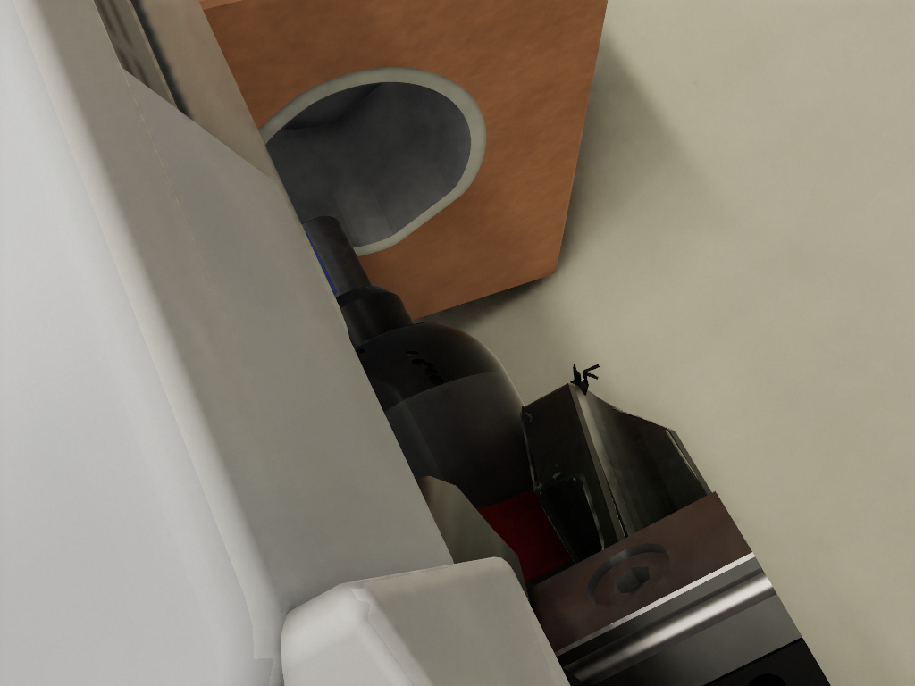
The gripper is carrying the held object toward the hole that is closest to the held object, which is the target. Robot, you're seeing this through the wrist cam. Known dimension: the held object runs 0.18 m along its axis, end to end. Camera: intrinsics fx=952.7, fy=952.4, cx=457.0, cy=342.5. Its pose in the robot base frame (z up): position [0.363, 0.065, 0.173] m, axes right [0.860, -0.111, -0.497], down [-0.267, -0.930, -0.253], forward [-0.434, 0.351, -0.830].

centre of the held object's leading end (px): (309, 233)
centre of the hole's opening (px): (364, 173)
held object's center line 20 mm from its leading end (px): (362, 338)
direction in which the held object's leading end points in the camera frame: [-0.45, -0.85, 0.26]
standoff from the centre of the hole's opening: 2.5 mm
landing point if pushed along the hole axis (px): (304, 221)
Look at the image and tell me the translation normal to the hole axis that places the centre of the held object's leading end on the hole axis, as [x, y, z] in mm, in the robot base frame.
[12.4, 4.1, 0.2]
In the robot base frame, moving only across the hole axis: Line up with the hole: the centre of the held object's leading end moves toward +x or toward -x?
+x
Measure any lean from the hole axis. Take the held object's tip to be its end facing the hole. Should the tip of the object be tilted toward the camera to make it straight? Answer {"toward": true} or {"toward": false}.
{"toward": false}
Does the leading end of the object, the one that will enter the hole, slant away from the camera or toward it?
toward
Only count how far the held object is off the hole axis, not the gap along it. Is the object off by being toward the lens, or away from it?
Away from the lens, 5.4 mm.
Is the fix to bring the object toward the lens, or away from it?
Toward the lens, 5.4 mm.
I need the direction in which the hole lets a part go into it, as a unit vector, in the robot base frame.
[-0.31, 0.95, 0.00]
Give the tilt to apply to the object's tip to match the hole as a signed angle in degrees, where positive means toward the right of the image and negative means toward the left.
+3.6°
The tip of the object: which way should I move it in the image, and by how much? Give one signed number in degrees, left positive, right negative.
-3.6°
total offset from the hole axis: 13.0 mm
